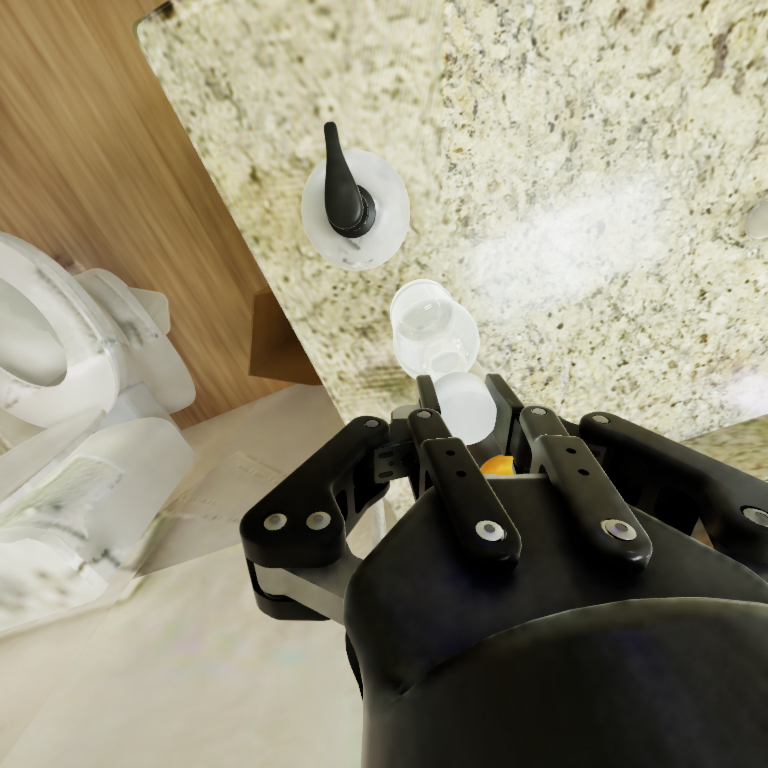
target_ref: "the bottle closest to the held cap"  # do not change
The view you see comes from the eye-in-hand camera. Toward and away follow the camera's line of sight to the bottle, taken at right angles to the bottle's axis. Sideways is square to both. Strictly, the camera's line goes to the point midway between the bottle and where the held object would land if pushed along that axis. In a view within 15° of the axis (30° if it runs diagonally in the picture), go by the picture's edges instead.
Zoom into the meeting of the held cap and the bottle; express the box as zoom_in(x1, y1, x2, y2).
zoom_in(380, 310, 520, 450)
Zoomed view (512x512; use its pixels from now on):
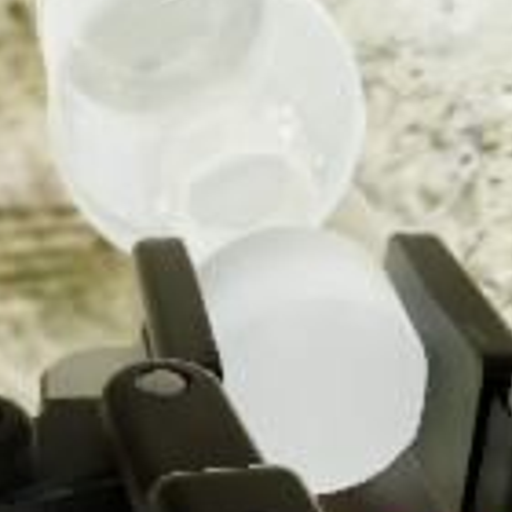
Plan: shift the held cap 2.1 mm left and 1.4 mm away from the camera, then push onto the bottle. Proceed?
No. That move goes the wrong way. Swing the held cap's tail end 3° toward the camera, pivoting on its leading end. Shift the held cap 2.1 mm right and 1.4 mm away from the camera. Then push it straight on.
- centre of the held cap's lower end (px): (282, 324)
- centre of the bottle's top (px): (247, 211)
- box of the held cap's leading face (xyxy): [171, 224, 394, 417]
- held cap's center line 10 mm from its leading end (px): (297, 365)
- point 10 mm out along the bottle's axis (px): (259, 235)
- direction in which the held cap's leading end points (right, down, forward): [0.00, -0.46, 0.89]
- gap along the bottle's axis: 40.8 mm
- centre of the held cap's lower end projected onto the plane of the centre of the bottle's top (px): (231, 209)
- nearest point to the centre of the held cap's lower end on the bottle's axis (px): (301, 326)
